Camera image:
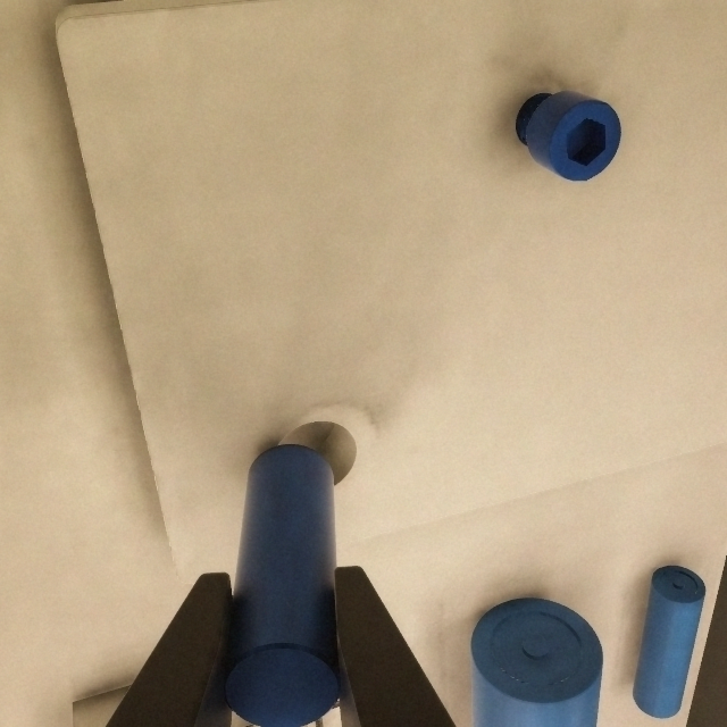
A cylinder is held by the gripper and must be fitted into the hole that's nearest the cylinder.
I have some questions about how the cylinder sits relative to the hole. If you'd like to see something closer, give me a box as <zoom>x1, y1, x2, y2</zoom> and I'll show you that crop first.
<zoom>180, 360, 530, 710</zoom>
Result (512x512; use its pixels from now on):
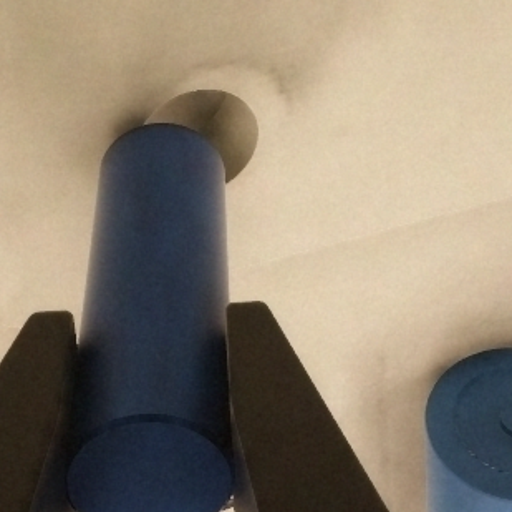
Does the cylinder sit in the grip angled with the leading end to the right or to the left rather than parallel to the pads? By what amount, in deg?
1° right
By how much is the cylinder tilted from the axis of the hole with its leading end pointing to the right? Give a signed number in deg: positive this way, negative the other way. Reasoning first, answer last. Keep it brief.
Leading end at [162, 173]
30 mm back along its center line: [155, 336]
If it were straight, that would be at [229, 337]
The difference has a component of 66.6 px to the left
At about 9.51 px/mm, that's 66.6 / 9.51 = 7.0 mm
Its rear end leans asin(7.0 / 30) = 13° that way, so its leading end points to the right
Answer: 13
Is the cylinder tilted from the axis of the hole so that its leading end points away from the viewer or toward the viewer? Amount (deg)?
8° away
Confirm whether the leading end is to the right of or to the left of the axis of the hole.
Left
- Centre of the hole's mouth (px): [197, 144]
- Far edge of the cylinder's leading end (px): [182, 222]
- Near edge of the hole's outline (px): [177, 96]
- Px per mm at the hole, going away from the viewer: 5.9
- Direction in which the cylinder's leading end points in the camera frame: [-0.05, -0.44, 0.89]
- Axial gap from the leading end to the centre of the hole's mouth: 4.3 mm
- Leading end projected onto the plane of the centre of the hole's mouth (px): [154, 154]
